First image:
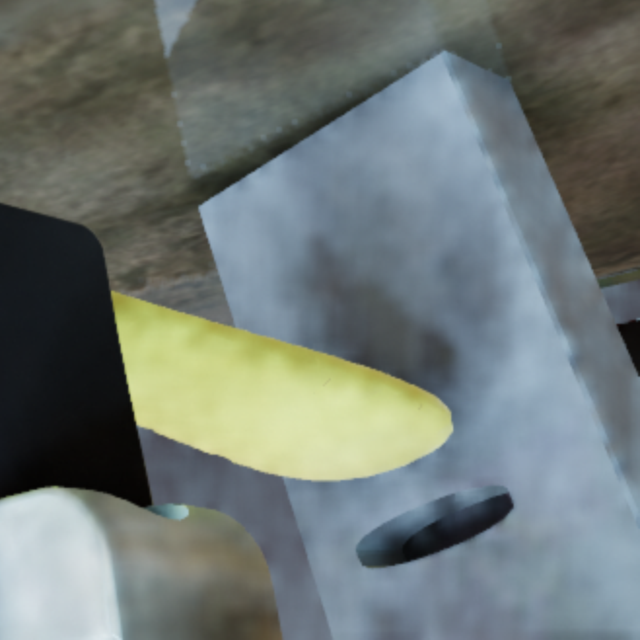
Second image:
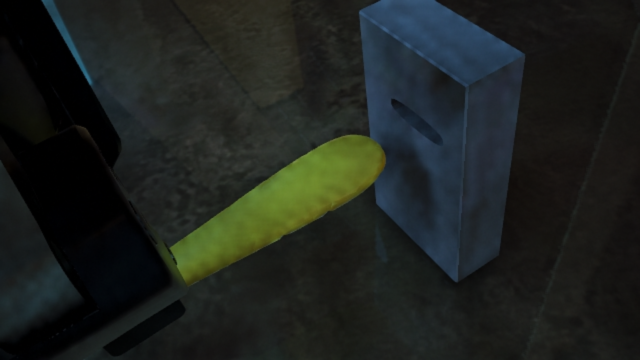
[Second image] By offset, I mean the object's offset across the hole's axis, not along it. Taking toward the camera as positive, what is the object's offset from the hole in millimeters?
-9 mm

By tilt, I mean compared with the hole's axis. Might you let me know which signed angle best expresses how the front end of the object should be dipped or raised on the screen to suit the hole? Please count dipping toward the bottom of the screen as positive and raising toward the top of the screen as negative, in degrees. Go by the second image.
+4°

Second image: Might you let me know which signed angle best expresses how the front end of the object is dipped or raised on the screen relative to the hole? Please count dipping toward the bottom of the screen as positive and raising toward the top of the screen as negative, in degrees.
-4°

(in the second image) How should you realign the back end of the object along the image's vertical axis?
Tilt it up

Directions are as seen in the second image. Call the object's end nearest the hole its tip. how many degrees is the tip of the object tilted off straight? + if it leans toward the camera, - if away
+6°

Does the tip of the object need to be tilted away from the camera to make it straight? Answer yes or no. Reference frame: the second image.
yes
